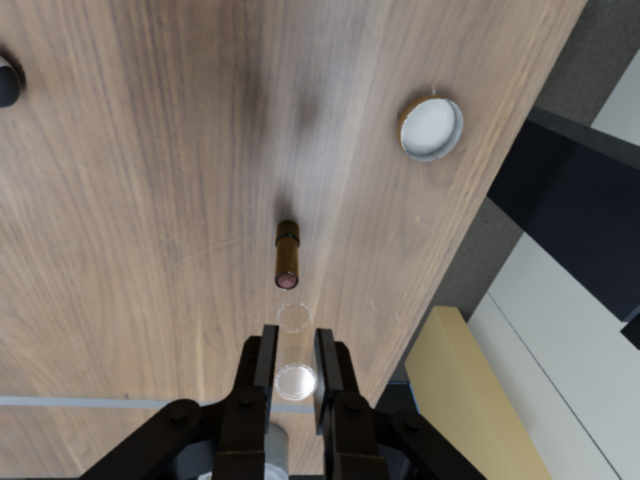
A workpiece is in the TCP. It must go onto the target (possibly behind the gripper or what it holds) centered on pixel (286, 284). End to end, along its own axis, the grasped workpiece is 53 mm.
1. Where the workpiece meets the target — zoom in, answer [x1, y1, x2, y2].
[220, 260, 370, 410]
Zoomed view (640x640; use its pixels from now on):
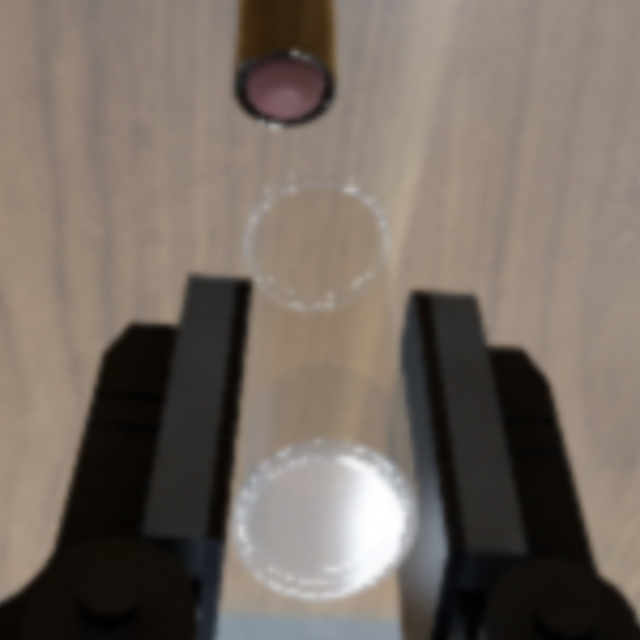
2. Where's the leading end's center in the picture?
[317, 234]
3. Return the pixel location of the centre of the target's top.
[285, 105]
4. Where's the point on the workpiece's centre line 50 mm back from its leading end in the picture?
[324, 506]
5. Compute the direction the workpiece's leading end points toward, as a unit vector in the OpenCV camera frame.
[-0.09, -0.28, 0.96]
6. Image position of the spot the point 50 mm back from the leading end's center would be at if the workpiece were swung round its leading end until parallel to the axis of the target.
[319, 628]
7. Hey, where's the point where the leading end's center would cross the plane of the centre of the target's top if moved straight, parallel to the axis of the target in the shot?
[316, 90]
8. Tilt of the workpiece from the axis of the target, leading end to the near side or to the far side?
far side
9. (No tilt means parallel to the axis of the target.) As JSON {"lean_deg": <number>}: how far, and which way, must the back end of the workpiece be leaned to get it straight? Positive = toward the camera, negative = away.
{"lean_deg": -19}
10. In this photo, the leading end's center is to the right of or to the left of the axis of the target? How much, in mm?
right, 4.5 mm
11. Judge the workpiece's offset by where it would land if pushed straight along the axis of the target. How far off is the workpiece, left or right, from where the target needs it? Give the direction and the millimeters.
4.5 mm right
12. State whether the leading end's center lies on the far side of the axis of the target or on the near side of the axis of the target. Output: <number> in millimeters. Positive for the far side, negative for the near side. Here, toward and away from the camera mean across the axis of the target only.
-2.8
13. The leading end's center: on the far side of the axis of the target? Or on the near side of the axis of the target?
near side
